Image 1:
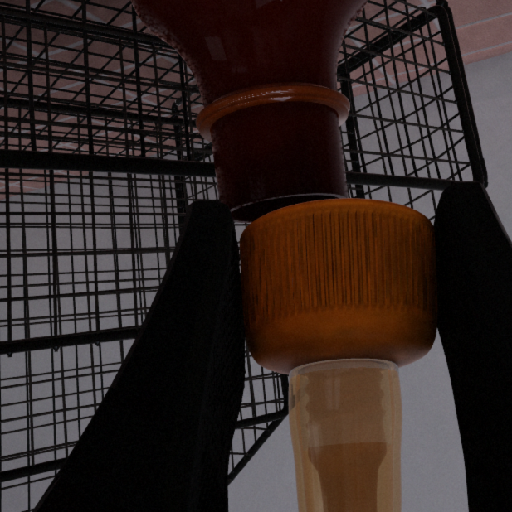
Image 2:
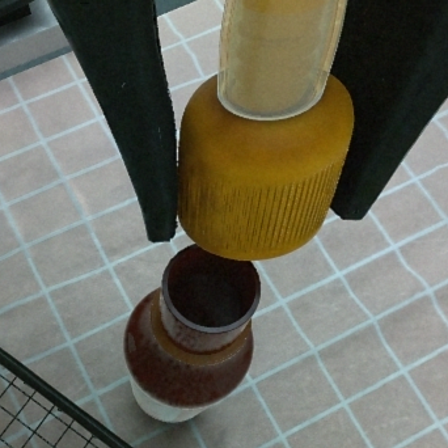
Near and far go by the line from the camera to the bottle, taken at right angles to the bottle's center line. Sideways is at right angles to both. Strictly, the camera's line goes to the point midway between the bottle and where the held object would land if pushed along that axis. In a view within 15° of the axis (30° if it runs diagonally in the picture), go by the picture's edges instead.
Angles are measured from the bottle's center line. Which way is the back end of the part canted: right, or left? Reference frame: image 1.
It's canted left.
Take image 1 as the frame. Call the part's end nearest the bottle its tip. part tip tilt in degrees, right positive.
5
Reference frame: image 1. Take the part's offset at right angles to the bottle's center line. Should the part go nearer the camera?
No
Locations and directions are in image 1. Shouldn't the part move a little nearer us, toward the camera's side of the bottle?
No
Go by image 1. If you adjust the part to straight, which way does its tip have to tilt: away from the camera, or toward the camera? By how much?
Toward the camera, 13 degrees
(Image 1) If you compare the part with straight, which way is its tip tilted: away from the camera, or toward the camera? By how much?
Away from the camera, 13 degrees
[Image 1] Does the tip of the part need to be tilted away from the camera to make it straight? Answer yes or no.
no
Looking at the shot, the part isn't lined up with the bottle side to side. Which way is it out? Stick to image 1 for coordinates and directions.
Right
